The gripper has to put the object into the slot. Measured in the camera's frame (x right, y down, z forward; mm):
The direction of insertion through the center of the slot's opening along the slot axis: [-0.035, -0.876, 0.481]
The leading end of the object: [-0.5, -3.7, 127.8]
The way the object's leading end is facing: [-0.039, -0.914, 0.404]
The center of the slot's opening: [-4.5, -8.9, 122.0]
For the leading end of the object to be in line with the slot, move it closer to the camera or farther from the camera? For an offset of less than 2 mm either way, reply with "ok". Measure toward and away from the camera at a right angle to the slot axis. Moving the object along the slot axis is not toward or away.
Closer
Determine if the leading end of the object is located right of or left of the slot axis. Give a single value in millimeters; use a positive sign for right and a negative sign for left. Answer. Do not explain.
4.0
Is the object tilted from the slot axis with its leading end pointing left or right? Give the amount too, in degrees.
0 deg
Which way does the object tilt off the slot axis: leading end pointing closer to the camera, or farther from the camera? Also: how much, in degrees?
5 deg closer
